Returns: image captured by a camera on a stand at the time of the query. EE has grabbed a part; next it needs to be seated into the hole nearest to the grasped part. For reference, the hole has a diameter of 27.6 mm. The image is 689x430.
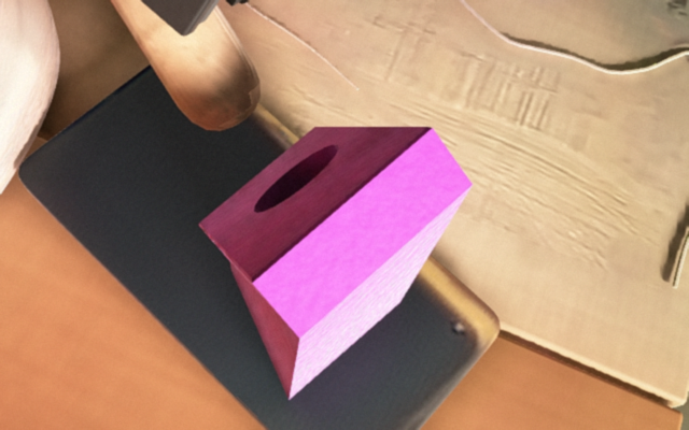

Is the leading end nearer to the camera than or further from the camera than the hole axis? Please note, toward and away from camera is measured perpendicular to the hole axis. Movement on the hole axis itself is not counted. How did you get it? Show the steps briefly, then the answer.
Leading end at (238, 121), hole at (295, 177)
Gap along the axis ≈ 20.0 mm
Pushed straight in, it lands at (285, 179)
Its miss has a component of 5.1 px further from the camera
Scale that way ≈ 0.76 px/mm
Offset = 5.1 / 0.76 = 6.7 mm
Answer: further
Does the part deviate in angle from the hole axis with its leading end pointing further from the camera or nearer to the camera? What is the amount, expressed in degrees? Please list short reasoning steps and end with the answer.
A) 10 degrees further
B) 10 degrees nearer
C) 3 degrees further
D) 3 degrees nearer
If it were straight, the part would be seen about 84° from end-on
It's seen about 81° from end-on
Its tail end leans 84 - 81 = 3° nearer to the camera, so its leading end points further from the camera
Answer: C
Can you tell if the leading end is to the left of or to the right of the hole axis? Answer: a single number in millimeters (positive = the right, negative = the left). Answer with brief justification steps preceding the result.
Leading end at (238, 121), hole at (295, 177)
Gap along the axis ≈ 20.0 mm
Pushed straight in, it lands at (285, 179)
Its miss has a component of 9.2 px to the left
Scale that way ≈ 3.76 px/mm
Offset = 9.2 / 3.76 = 2.4 mm
Answer: -2.4
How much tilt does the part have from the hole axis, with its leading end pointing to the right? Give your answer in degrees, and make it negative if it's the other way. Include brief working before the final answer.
Leading end at (238, 121)
10 mm back along its center line: (217, 88)
If it were straight, that would be at (214, 90)
The difference has a component of 4.3 px to the right
At about 3.87 px/mm, that's 4.3 / 3.87 = 1.1 mm
Its tail end leans asin(1.1 / 10) = 6° that way, so its leading end points to the left
Answer: -6
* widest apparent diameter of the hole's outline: 107 px
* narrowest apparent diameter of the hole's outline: 22 px
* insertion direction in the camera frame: [0.59, 0.76, 0.28]
